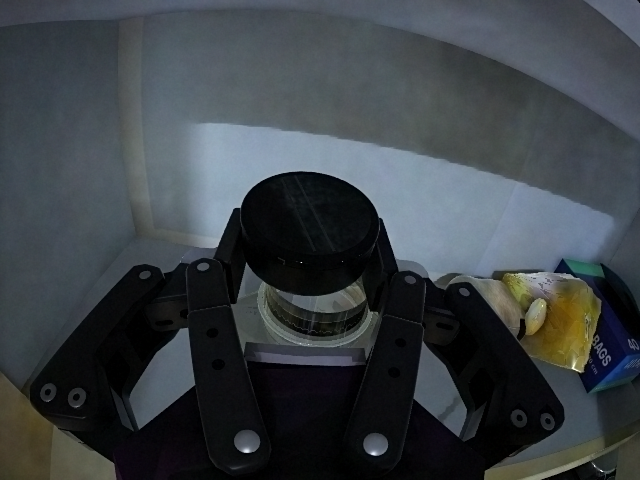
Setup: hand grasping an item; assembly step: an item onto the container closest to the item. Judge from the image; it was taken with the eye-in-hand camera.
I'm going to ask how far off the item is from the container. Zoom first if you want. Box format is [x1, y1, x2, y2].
[190, 170, 430, 410]
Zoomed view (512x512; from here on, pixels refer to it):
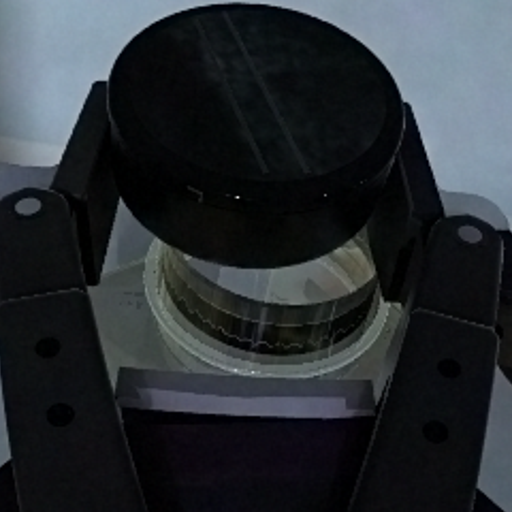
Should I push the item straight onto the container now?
No. Tilt the item's top 11 deg farther from the camera, pivoting on its bottom. Move the item 8.6 mm right and 3.5 mm closer to the camera. Then guide it straight on.
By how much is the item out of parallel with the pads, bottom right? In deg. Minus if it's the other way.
-2
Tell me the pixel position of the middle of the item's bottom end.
(248, 156)
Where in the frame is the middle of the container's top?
(279, 222)
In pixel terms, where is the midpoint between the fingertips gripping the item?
(249, 121)
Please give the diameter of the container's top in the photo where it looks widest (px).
234 px
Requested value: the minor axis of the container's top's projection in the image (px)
153 px
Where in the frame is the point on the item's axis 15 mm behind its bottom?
(256, 101)
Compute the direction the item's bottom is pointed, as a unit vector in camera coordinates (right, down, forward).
[-0.14, 0.69, 0.71]
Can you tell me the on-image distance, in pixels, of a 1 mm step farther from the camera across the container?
3.1
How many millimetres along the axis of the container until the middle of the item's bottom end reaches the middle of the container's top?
12.7 mm
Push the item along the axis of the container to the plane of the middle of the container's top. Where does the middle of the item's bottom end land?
(240, 205)
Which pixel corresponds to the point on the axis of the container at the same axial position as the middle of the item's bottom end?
(289, 174)
